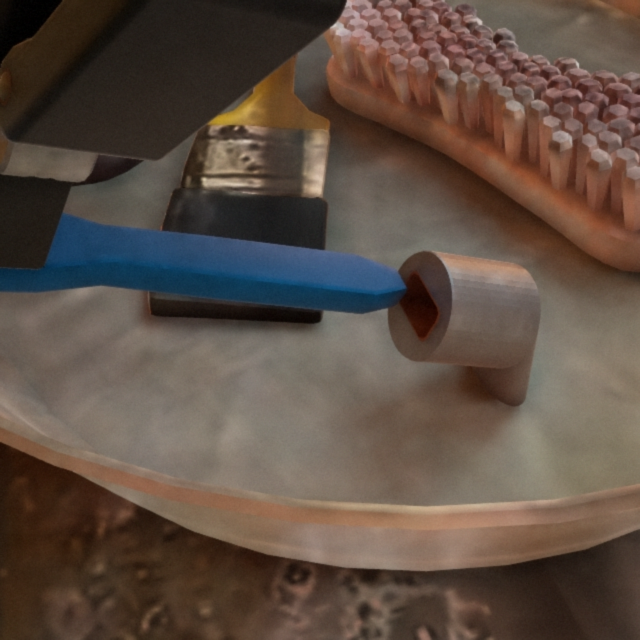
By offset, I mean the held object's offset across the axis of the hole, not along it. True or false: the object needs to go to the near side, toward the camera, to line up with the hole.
True
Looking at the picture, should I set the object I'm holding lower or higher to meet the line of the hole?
lower
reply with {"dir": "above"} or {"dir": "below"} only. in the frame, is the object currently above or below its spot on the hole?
{"dir": "above"}
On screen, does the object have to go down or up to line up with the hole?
Down
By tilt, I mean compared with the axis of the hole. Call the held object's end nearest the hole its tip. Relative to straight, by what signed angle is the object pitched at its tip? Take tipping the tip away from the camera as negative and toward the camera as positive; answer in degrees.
-7°
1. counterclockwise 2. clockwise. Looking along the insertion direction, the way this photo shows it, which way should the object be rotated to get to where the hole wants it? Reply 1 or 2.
1
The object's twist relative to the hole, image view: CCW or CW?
CW
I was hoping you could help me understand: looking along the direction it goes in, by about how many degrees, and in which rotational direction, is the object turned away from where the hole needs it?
5° clockwise
